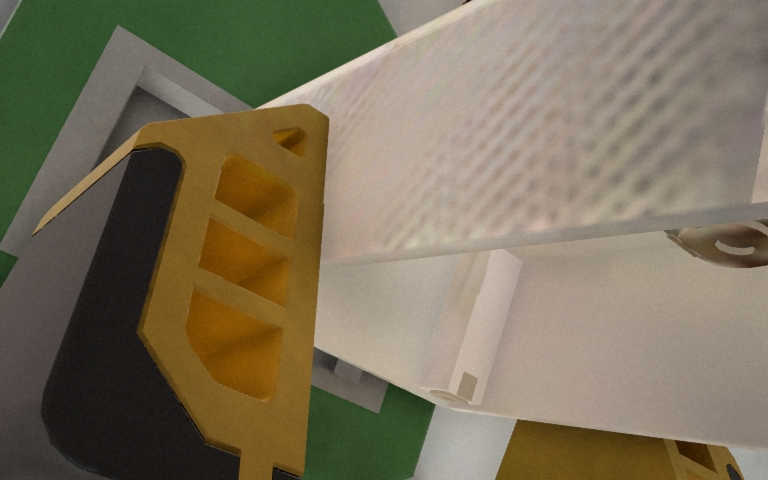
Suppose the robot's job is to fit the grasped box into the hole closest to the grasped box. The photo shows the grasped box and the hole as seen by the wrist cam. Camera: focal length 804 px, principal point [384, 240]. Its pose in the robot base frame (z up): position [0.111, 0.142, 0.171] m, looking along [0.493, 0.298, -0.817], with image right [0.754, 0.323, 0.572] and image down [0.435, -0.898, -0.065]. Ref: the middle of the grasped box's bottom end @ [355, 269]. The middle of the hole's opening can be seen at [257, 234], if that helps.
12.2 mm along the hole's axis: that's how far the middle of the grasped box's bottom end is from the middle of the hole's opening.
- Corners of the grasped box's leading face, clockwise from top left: [250, 108], [496, 261], [447, 409], [172, 280]
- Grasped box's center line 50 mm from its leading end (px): [531, 260]
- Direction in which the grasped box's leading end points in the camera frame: [-0.56, 0.06, 0.83]
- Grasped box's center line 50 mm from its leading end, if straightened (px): [534, 257]
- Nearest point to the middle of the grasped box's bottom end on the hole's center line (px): [286, 230]
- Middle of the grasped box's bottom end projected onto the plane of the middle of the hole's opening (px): [325, 271]
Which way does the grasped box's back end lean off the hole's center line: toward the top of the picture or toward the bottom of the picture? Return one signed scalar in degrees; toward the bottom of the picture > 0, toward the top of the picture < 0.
0
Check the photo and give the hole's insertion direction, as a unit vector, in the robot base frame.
[0.00, 0.00, -1.00]
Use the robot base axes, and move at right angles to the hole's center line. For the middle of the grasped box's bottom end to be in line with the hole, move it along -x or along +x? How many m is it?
-x, 0.018 m
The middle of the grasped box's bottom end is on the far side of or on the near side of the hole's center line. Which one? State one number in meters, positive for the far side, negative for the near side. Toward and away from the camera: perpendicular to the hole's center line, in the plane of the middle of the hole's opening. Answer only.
0.015
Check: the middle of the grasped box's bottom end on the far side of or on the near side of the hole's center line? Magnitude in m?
Far side, 0.015 m
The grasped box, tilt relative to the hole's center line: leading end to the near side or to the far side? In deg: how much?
Far side, 1°
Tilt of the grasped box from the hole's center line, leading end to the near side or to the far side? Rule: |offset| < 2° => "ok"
ok
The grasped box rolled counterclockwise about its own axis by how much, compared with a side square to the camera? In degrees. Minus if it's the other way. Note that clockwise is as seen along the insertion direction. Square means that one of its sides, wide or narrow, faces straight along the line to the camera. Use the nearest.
-28
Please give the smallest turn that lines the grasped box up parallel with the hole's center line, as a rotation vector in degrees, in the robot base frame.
[-1, 0, 0]
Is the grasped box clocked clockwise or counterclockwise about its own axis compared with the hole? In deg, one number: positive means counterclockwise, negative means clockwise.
0
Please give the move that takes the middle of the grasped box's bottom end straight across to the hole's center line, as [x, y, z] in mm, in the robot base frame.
[-17.5, 0.2, 0.0]
